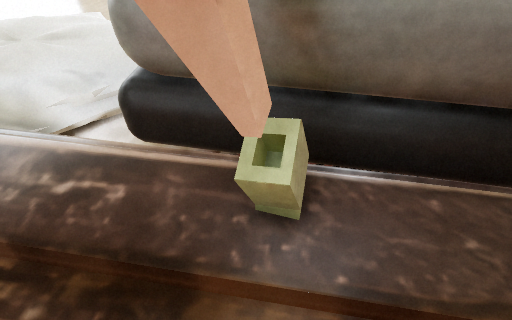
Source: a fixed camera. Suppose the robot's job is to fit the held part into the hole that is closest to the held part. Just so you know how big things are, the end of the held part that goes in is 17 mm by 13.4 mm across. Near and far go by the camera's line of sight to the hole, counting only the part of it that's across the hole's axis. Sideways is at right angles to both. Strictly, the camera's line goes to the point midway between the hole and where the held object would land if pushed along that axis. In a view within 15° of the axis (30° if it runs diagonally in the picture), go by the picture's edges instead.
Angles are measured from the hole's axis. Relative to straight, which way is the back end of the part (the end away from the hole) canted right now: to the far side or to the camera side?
Far side
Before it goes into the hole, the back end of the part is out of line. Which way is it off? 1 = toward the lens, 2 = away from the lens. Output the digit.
2
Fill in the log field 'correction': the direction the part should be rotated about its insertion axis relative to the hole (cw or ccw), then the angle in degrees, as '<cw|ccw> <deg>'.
ccw 3
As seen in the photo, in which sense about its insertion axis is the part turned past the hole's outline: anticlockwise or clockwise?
clockwise
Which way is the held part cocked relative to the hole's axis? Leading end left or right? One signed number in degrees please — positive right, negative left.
1
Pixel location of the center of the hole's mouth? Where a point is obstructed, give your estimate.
(269, 149)
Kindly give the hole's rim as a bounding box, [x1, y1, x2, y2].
[251, 133, 286, 168]
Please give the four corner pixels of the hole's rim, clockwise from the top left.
(258, 133), (286, 134), (280, 168), (251, 165)
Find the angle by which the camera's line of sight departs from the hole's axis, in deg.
29 degrees
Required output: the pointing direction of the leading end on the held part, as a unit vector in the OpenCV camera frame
[0.30, 0.50, 0.81]
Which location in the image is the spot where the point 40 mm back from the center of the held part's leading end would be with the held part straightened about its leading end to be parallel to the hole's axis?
(224, 48)
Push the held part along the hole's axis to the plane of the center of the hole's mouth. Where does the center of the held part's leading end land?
(270, 149)
